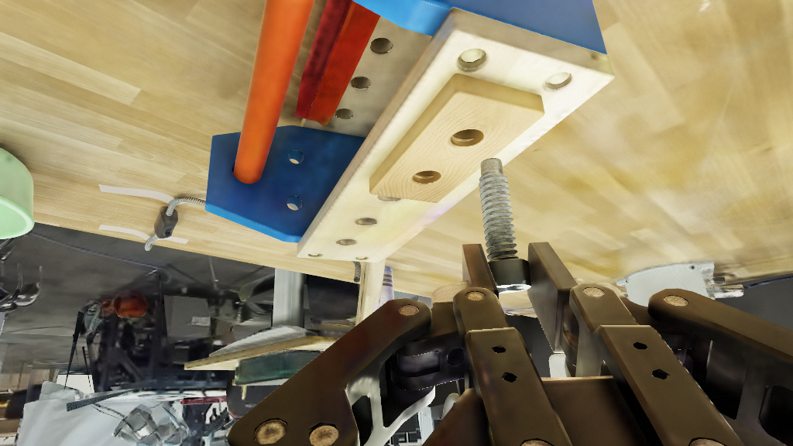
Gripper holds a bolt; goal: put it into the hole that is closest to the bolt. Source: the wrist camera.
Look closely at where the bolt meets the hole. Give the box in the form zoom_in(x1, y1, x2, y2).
zoom_in(400, 80, 560, 240)
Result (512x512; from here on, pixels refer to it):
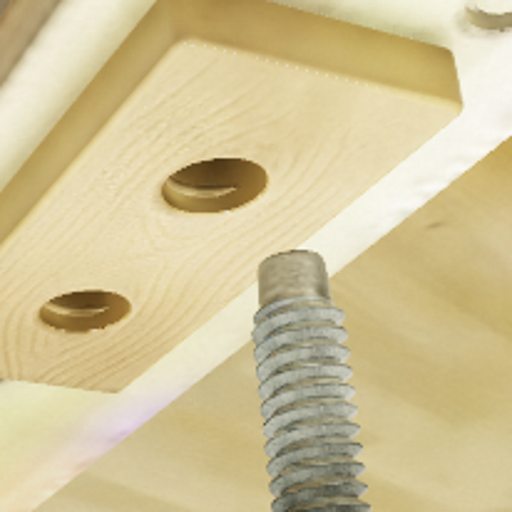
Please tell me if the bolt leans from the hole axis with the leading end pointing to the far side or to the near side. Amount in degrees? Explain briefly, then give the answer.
Leading end at (290, 261)
30 mm back along its center line: (318, 493)
If it were straight, that would be at (323, 488)
The difference has a component of 4.8 px to the far side
At about 2.76 px/mm, that's 4.8 / 2.76 = 1.7 mm
Its rear end leans asin(1.7 / 30) = 3° that way, so its leading end points to the near side
So: near side, 3°
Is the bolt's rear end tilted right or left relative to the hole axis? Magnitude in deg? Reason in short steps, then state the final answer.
Leading end at (290, 261)
30 mm back along its center line: (318, 493)
If it were straight, that would be at (323, 488)
The difference has a component of 5.3 px left
At about 8.76 px/mm, that's 5.3 / 8.76 = 0.6 mm
Its rear end leans asin(0.6 / 30) = 1° that way, so its leading end points right
So: left, 1°
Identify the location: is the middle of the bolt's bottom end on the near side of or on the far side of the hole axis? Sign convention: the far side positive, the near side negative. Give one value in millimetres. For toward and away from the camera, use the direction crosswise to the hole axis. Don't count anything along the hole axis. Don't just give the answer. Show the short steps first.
Leading end at (290, 261), hole at (214, 188)
Gap along the axis ≈ 12.4 mm
Pushed straight in, it lands at (277, 175)
Its miss has a component of 1.6 px to the near side
Scale that way ≈ 4.05 px/mm
Offset = 1.6 / 4.05 = 0.4 mm
So: -0.4
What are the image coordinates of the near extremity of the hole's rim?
(209, 160)
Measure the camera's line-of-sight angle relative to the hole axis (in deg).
59°
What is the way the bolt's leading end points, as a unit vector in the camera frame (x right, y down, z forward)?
[-0.05, -0.95, 0.31]
